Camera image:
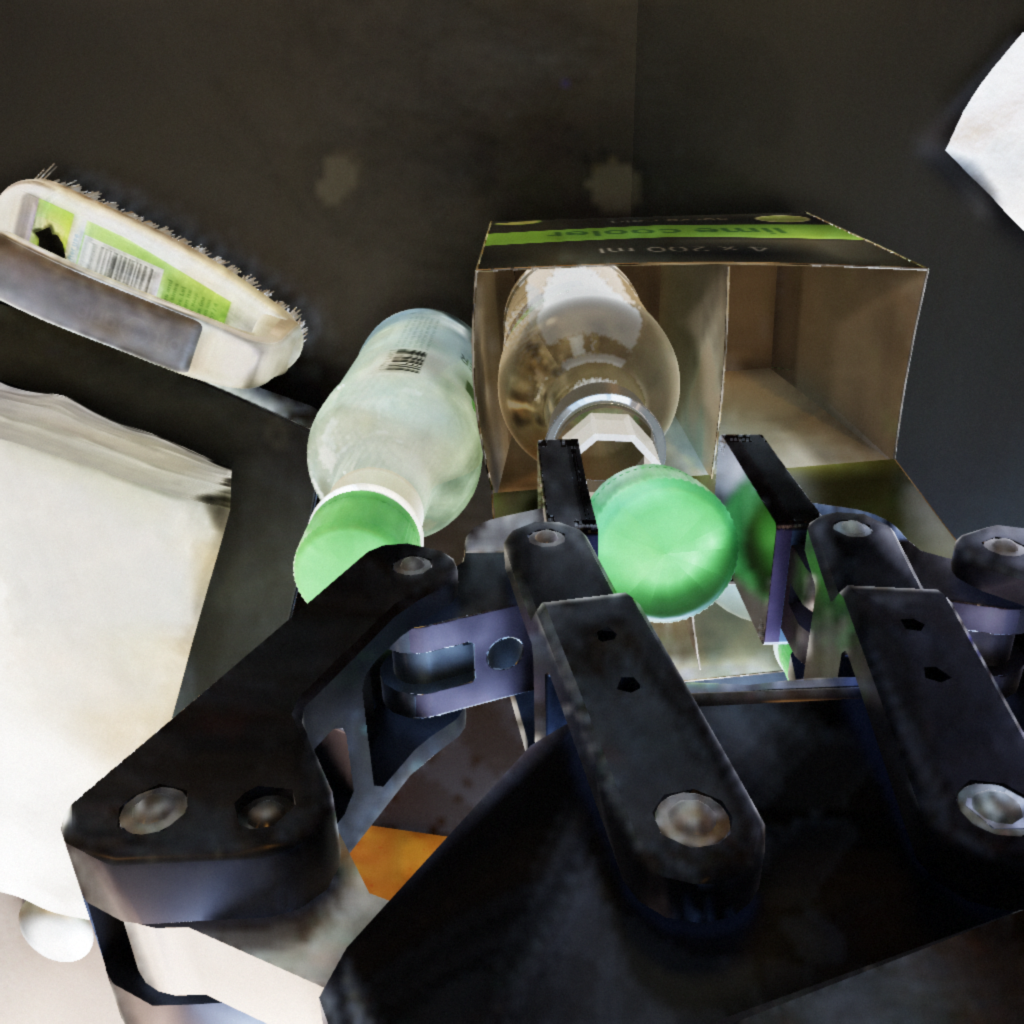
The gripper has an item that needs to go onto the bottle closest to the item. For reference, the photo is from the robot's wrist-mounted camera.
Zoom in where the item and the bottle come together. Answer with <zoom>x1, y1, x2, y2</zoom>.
<zoom>500, 360, 780, 640</zoom>
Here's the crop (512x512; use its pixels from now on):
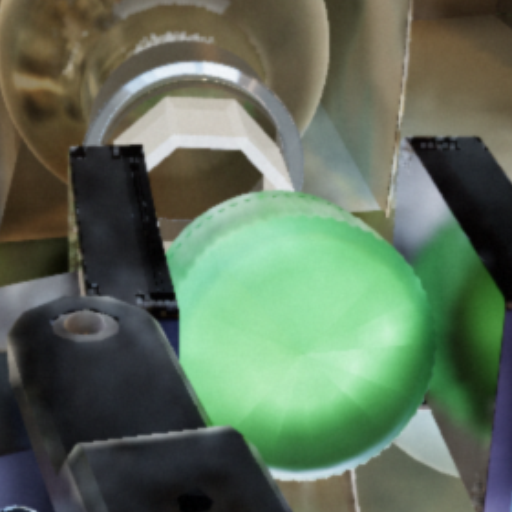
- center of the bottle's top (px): (203, 219)
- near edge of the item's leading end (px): (238, 195)
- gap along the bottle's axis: 16.7 mm
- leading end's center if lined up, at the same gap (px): (217, 280)
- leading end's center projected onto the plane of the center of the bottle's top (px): (253, 251)

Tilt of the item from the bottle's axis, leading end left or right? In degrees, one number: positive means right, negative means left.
-5.1

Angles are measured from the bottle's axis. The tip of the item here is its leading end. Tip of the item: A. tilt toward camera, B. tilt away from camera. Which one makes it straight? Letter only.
A

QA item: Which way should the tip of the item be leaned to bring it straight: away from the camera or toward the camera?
The tip should be leaned 11.8° toward the camera.

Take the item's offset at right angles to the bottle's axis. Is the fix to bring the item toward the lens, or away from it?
Toward the lens, 5.3 mm.

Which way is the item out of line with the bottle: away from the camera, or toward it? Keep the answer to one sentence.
It is out of line away from the camera.
